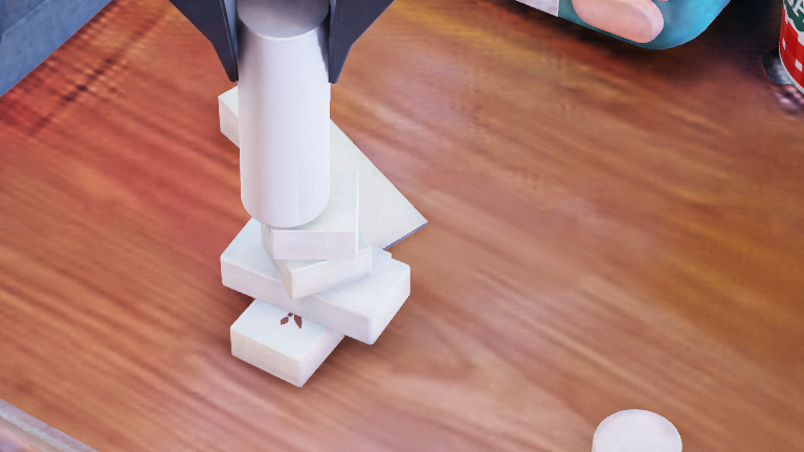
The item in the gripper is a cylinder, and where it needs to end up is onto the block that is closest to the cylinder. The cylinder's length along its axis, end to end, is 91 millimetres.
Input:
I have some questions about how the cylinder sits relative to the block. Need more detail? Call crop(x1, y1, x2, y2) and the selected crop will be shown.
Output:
crop(140, 0, 470, 330)
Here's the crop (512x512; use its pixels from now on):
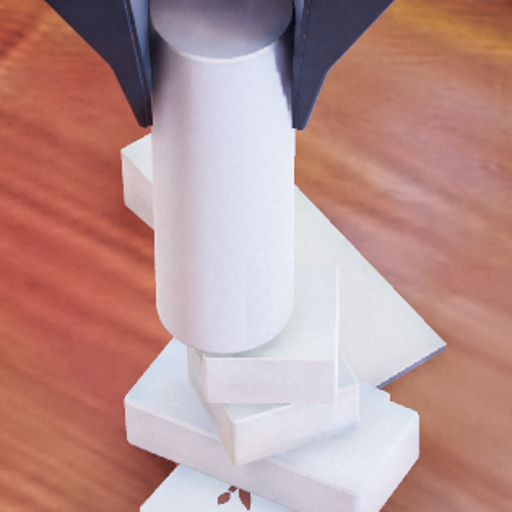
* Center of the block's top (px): [271, 310]
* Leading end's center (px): [225, 303]
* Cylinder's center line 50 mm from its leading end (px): [219, 146]
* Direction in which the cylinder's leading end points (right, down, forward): [-0.01, 0.66, 0.75]
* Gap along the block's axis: 2.9 mm
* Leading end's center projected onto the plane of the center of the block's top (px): [225, 313]
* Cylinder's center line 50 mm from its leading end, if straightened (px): [217, 137]
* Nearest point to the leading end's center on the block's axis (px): [271, 301]
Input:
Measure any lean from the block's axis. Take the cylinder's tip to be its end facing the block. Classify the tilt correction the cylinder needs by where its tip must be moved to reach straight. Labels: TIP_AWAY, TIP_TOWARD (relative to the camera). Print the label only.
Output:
TIP_TOWARD
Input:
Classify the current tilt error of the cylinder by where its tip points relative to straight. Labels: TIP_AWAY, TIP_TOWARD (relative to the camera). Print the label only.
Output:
TIP_AWAY
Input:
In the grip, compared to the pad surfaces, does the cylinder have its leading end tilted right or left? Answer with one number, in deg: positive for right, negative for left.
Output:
0.8
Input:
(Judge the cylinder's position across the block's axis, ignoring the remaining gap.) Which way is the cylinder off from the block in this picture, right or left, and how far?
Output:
Left, 10.2 mm
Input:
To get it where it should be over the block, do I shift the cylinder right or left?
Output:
right
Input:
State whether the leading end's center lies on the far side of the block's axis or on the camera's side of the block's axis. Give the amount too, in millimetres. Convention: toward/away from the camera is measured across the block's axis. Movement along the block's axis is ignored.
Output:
Camera's side, 0.1 mm
